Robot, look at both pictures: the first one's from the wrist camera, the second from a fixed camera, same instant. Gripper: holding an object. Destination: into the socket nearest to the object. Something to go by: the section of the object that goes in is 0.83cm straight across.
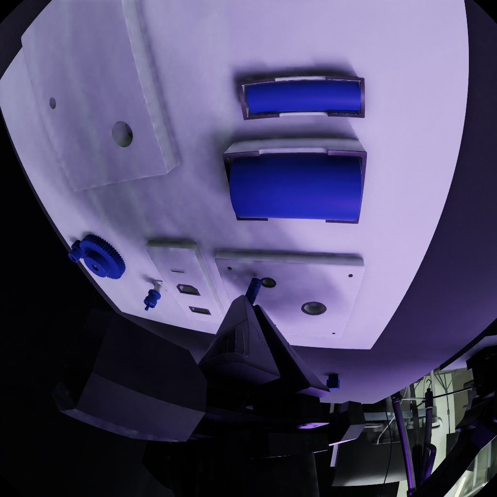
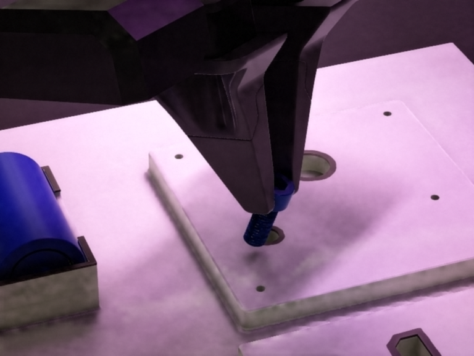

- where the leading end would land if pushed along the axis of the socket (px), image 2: (254, 249)
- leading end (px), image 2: (254, 239)
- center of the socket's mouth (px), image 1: (268, 282)
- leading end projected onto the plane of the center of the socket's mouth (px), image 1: (258, 275)
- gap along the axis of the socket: 4.6 mm
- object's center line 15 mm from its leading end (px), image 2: (266, 210)

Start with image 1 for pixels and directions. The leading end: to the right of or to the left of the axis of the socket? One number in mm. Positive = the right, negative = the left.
-8.5

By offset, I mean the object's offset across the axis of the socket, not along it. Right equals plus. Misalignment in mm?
-8.5 mm
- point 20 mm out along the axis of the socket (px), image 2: (267, 190)
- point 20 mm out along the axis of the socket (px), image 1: (263, 304)
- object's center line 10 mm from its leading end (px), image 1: (252, 292)
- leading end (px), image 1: (257, 280)
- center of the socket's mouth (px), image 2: (267, 235)
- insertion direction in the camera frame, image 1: [0.23, -0.68, 0.70]

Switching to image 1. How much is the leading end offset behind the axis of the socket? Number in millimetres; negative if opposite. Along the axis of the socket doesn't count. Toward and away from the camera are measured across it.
-5.8

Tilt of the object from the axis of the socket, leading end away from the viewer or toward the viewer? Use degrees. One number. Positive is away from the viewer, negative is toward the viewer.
-16

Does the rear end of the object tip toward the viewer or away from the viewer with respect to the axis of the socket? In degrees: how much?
16° away

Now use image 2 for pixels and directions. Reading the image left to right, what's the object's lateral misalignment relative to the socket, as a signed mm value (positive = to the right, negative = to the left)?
-4.8 mm
